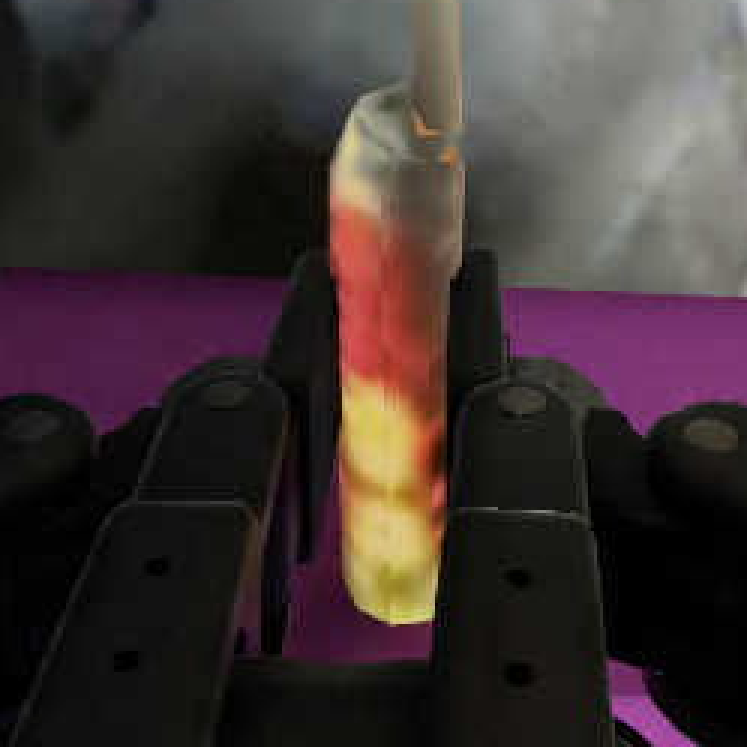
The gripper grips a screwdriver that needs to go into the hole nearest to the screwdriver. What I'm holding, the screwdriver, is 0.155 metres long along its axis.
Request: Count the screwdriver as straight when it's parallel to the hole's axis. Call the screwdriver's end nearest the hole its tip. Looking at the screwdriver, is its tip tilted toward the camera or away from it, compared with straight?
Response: away
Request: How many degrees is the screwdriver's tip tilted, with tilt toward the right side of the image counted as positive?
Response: 8°
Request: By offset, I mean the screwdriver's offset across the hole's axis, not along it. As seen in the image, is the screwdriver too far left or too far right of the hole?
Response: Too far right
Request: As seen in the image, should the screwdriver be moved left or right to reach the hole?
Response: Left
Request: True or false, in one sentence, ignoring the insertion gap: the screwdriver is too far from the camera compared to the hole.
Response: False, it is not too far from the camera.
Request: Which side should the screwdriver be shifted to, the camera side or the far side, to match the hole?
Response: The far side, 4.0 mm.
